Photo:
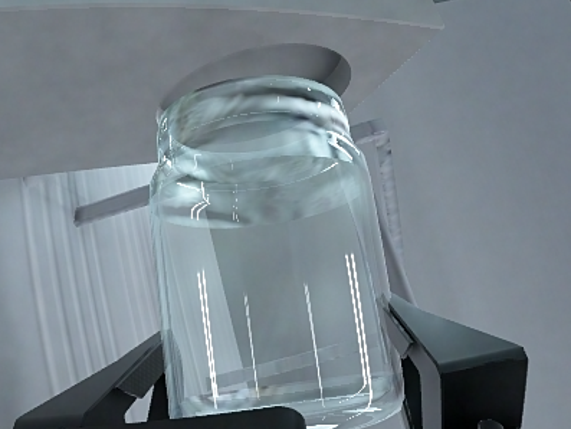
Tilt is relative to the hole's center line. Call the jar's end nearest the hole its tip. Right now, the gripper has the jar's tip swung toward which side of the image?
Right
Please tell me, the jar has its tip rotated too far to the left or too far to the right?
Too far to the right.
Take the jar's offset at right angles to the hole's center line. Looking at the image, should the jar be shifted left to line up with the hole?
No
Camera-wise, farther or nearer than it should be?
Farther
